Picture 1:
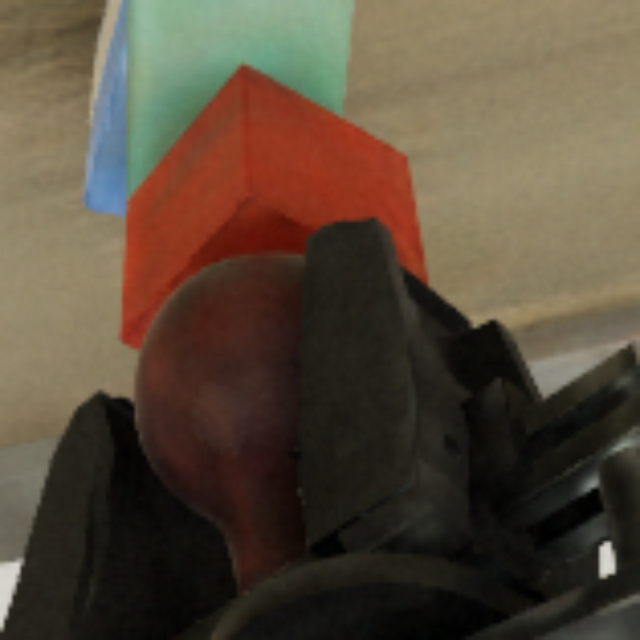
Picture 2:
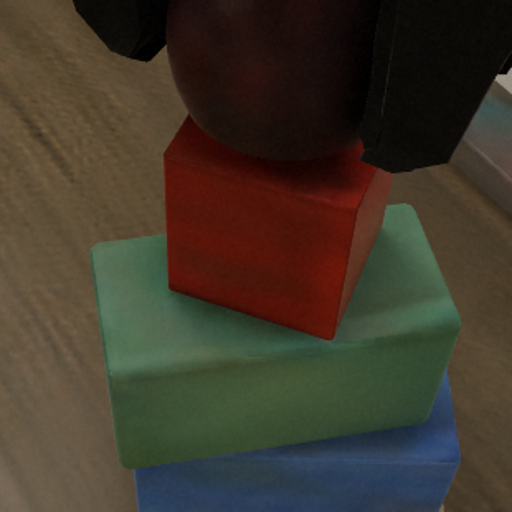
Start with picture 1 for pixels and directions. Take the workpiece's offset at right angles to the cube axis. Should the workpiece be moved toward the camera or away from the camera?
away from the camera
